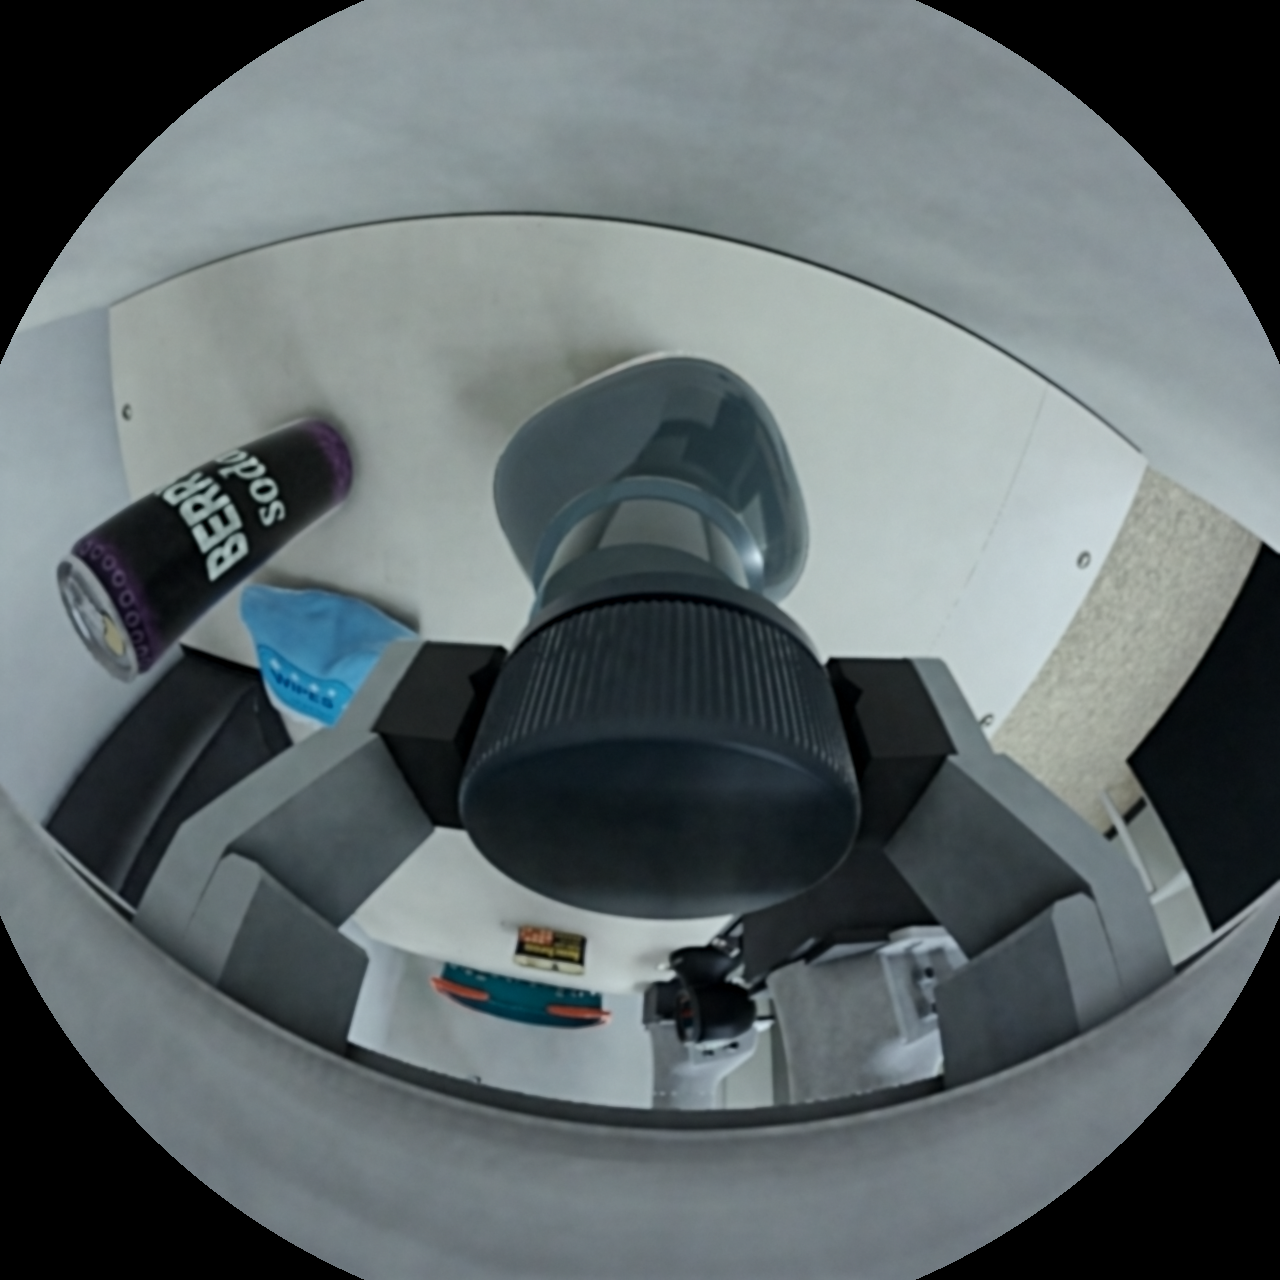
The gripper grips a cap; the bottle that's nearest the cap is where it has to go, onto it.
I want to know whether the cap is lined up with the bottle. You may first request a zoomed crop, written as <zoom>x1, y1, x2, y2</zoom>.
<zoom>420, 360, 950, 890</zoom>
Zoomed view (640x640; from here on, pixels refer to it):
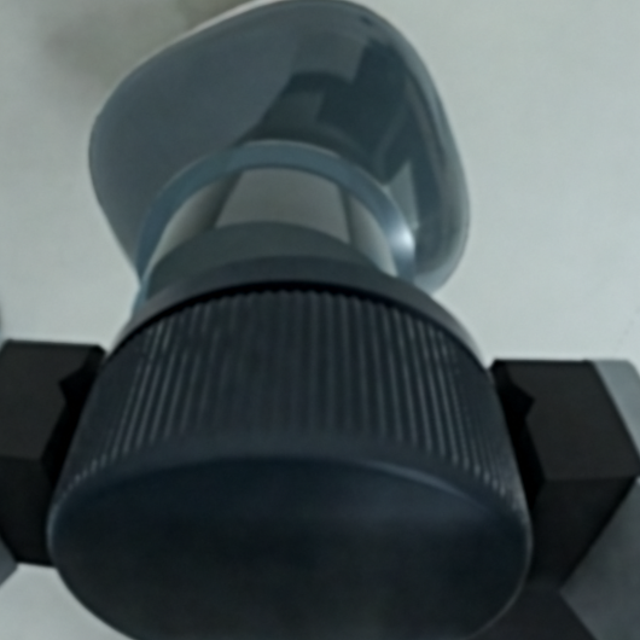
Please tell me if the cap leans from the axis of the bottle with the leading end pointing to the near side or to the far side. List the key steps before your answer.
Leading end at (294, 430)
10 mm back along its center line: (290, 514)
If it were straight, that would be at (291, 511)
The difference has a component of 2.7 px to the far side
At about 6.89 px/mm, that's 2.7 / 6.89 = 0.4 mm
Its back end leans asin(0.4 / 10) = 2° that way, so its leading end points to the near side
Answer: Near side
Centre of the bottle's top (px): (267, 351)
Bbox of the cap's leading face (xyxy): [99, 255, 492, 536]
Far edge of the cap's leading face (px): (283, 536)
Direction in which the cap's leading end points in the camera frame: [0.06, -0.62, 0.78]
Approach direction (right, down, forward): [0.06, -0.59, 0.81]
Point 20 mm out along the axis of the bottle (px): (254, 488)
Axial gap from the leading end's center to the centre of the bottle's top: 12.4 mm
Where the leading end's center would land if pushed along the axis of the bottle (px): (296, 353)
